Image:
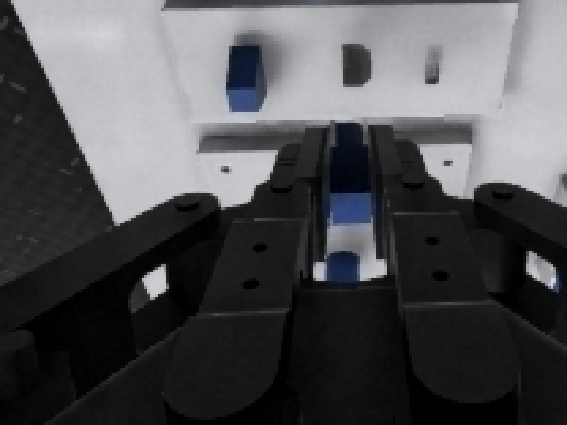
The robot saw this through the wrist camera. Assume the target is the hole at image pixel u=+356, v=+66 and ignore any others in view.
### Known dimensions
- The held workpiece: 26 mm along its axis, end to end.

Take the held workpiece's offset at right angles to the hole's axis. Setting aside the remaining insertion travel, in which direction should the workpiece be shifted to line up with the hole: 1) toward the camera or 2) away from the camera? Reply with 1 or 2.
1
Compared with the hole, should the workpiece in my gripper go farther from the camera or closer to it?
It should go closer to the camera.
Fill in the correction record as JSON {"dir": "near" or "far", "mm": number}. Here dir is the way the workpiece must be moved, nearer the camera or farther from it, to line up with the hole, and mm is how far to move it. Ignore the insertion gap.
{"dir": "near", "mm": 10}
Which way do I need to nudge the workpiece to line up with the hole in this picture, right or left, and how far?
Right, 3 mm
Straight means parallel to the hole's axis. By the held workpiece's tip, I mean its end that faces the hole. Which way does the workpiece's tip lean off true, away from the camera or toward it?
Toward
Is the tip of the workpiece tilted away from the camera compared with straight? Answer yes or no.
no
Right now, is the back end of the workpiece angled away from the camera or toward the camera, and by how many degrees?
Away from the camera, 13 degrees
